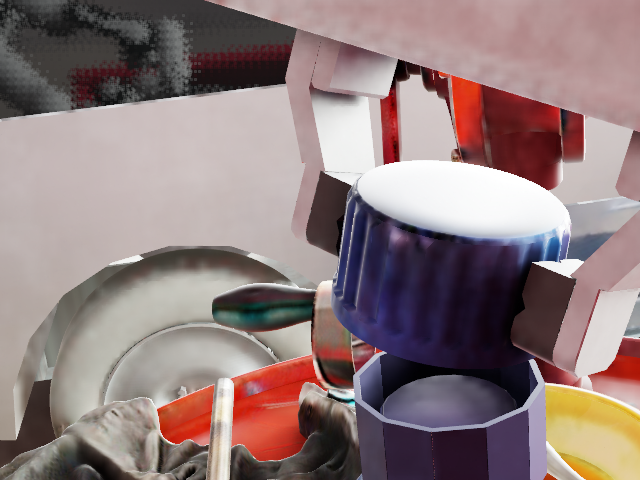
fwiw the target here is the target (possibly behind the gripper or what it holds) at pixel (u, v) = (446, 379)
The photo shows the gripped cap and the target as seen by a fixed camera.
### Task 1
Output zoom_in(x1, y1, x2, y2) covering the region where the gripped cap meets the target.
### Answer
zoom_in(280, 120, 640, 480)
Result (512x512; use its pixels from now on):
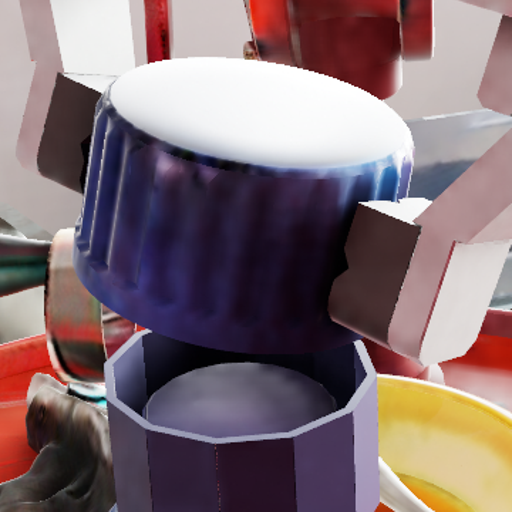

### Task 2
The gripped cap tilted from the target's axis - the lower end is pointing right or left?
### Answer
left

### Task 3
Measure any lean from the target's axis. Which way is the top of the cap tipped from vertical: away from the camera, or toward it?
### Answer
toward

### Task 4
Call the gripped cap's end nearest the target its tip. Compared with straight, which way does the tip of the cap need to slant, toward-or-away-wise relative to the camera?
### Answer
Toward the camera
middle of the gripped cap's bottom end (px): (230, 269)
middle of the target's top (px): (236, 369)
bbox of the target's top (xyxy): [103, 308, 373, 441]
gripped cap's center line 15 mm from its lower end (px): (245, 179)
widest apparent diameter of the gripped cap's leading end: 323 px
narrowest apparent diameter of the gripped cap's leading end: 146 px

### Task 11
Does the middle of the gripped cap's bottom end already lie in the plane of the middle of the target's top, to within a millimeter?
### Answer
no
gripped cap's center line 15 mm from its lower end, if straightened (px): (225, 177)
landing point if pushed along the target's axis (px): (237, 369)
